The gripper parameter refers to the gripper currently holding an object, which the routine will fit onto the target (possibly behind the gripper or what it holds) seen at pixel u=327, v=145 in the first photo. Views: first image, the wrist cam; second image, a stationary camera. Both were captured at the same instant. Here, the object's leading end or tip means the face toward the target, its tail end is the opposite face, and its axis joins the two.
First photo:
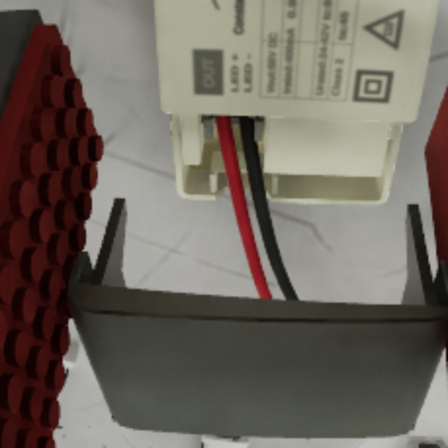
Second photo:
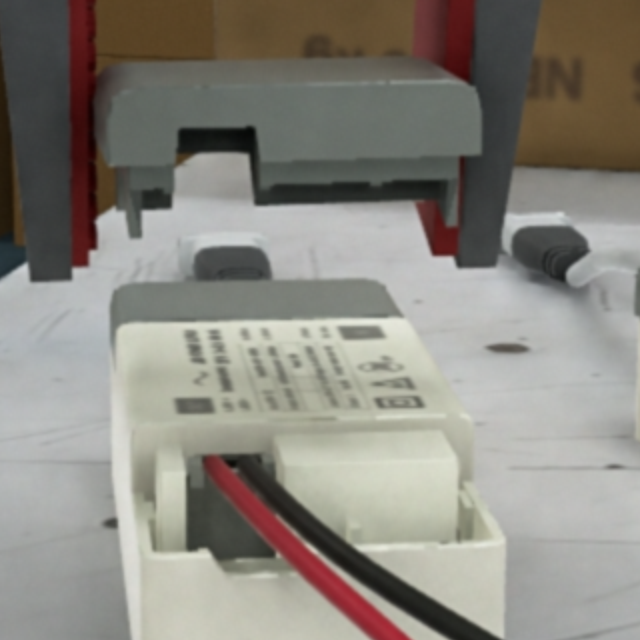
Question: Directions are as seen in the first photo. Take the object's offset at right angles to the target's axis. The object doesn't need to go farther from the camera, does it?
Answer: Yes, it does.
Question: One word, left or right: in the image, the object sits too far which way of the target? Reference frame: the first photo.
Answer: left
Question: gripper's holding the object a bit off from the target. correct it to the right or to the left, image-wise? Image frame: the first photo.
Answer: to the right
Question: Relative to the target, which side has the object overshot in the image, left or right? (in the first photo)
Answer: Left
